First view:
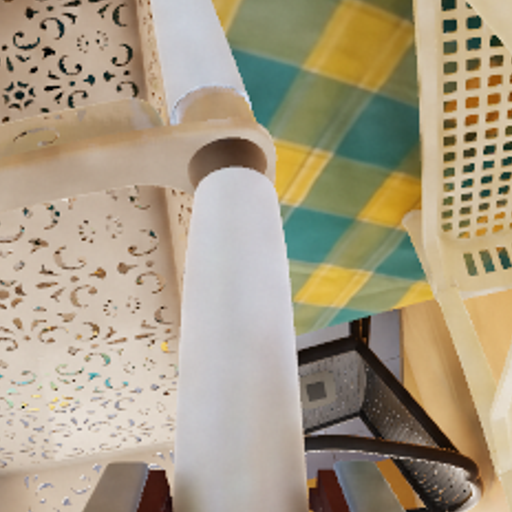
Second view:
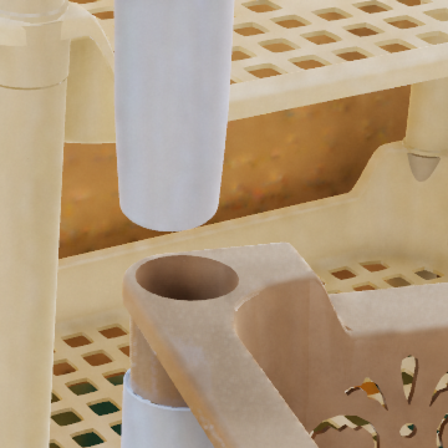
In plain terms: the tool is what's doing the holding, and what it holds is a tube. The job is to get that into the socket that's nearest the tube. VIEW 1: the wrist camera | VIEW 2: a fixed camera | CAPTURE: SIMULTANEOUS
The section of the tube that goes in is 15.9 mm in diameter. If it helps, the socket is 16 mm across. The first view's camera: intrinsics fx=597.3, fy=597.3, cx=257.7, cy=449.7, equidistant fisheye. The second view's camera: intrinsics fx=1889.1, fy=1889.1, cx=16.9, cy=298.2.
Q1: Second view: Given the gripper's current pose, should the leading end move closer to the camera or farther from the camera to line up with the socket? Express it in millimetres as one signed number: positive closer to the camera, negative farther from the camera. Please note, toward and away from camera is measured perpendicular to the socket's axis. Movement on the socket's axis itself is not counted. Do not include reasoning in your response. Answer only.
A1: -1.7
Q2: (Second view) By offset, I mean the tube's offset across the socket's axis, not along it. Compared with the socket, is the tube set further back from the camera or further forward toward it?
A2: Further forward
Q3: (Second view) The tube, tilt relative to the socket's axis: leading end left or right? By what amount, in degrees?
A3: Right, 1°
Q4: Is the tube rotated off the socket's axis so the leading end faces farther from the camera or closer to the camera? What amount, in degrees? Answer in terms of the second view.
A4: Farther, 10°
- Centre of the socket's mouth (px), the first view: x=227, y=168
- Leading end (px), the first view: x=235, y=198
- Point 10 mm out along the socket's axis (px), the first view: x=235, y=201
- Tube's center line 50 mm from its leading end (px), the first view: x=238, y=438
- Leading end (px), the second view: x=168, y=204
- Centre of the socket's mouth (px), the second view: x=187, y=277
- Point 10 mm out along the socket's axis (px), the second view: x=190, y=220
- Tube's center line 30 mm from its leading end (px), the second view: x=173, y=32
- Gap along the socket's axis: 13.2 mm
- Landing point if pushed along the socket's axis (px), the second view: x=164, y=281
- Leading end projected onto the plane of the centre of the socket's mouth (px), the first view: x=224, y=154
